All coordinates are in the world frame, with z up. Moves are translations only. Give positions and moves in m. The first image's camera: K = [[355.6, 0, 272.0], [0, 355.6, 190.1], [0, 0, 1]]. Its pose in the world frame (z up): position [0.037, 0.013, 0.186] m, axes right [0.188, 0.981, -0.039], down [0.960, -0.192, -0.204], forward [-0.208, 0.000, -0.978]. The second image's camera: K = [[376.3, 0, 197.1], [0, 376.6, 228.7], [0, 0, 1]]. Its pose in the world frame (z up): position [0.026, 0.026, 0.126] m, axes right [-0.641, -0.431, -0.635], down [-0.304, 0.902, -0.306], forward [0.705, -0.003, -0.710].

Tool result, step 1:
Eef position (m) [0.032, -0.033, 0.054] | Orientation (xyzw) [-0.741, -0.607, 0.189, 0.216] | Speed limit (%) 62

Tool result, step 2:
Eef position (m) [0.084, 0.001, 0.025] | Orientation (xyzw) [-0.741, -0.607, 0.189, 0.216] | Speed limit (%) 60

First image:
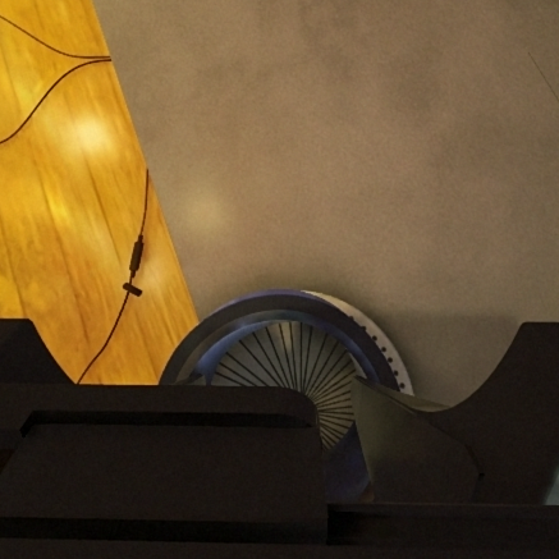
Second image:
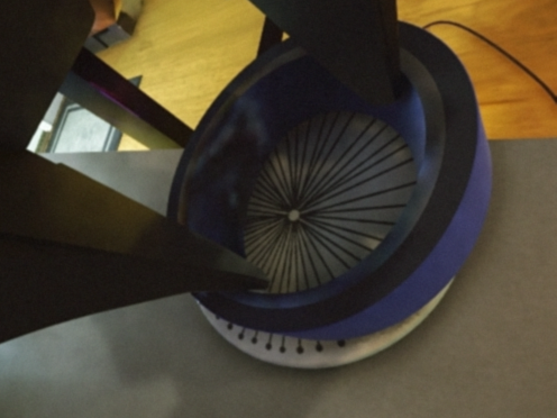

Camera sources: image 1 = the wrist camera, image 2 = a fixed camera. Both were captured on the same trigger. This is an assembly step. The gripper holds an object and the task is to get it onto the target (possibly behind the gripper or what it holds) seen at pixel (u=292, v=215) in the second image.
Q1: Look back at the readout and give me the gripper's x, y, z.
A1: [0.084, 0.001, 0.025]
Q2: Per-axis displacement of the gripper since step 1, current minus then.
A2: [0.052, 0.034, -0.029]
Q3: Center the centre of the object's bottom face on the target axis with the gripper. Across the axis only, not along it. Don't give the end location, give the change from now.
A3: [0.008, 0.008, 0.000]
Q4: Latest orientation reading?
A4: [-0.741, -0.607, 0.189, 0.216]
